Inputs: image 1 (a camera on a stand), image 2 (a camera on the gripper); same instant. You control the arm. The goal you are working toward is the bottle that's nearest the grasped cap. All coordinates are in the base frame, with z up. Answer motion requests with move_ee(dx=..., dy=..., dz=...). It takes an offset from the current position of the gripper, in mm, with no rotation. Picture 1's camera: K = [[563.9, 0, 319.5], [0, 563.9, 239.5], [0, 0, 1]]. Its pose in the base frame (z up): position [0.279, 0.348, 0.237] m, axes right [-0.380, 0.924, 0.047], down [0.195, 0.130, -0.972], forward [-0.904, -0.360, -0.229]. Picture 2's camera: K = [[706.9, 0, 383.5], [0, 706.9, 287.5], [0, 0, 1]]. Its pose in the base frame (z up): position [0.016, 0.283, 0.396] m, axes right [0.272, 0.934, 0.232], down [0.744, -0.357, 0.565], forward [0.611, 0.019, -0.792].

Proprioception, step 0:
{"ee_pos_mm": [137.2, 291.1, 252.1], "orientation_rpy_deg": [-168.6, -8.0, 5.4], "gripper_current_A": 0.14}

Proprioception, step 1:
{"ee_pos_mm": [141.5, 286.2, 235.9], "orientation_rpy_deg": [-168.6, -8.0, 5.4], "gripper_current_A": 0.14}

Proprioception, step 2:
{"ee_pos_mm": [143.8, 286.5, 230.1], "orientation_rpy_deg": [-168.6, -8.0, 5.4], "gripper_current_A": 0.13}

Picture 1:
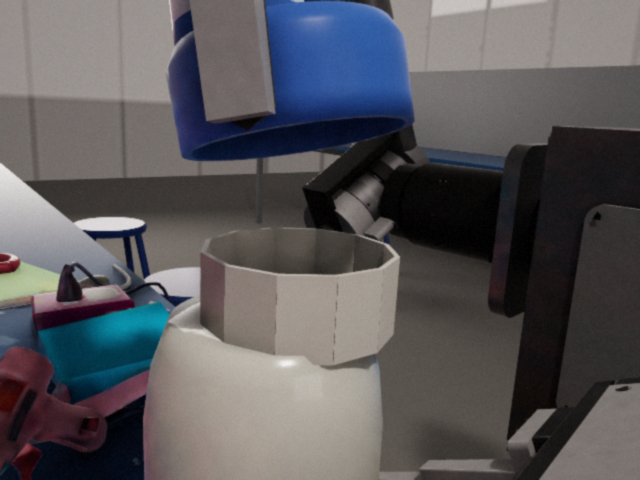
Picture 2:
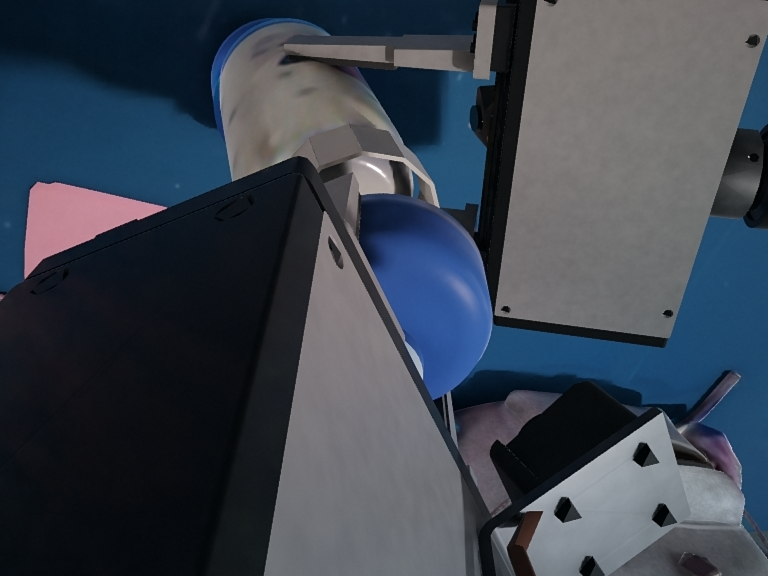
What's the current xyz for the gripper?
[143.8, 286.5, 230.1]
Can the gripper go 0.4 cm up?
move_ee(dx=0.0, dy=0.0, dz=4.0)
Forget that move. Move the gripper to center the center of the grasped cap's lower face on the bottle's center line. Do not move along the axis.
move_ee(dx=-2.3, dy=0.6, dz=0.0)
